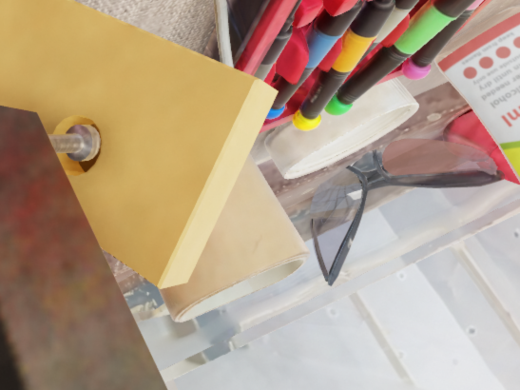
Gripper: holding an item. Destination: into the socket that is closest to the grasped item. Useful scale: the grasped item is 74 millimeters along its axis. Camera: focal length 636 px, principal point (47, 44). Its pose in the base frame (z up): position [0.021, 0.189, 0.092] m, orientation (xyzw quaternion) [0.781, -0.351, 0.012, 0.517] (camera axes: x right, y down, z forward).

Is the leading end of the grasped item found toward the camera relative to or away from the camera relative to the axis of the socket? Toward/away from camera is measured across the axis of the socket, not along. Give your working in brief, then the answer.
Leading end at (88, 142), socket at (75, 145)
Gap along the axis ≈ 6.2 mm
Pushed straight in, it lands at (102, 145)
Its miss has a component of 27.0 px toward the camera
Scale that way ≈ 4.17 px/mm
Offset = 27.0 / 4.17 = 6.5 mm
So: Toward

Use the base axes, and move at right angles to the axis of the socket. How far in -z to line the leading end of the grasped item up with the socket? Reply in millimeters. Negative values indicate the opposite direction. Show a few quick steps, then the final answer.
Move down in the image ≈ 1.0 mm, along [-0.63, 0.00, 0.77]
Move away from the camera ≈ 6.5 mm, along [-0.77, 0.00, -0.63]
z: 1.0 × 0.77 + 6.5 × -0.63 = -3.3 mm
So: +3.3

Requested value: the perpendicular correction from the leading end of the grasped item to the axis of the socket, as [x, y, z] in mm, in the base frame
[-5.7, 0.0, -3.3]

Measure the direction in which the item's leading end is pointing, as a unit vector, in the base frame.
[0.14, -0.99, -0.05]

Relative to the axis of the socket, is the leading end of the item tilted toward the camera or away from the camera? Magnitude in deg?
4° toward

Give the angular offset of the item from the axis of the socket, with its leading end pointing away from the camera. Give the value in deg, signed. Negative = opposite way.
-4

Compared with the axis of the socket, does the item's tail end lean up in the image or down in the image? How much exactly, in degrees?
7° down

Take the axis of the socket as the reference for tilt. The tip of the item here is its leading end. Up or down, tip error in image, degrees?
Up 7°

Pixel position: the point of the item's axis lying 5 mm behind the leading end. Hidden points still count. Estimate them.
(73, 143)

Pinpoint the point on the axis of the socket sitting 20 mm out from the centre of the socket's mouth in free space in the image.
(22, 135)

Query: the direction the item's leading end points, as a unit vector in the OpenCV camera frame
[0.62, 0.10, 0.78]

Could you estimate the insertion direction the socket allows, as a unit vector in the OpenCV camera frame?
[0.54, 0.22, 0.82]
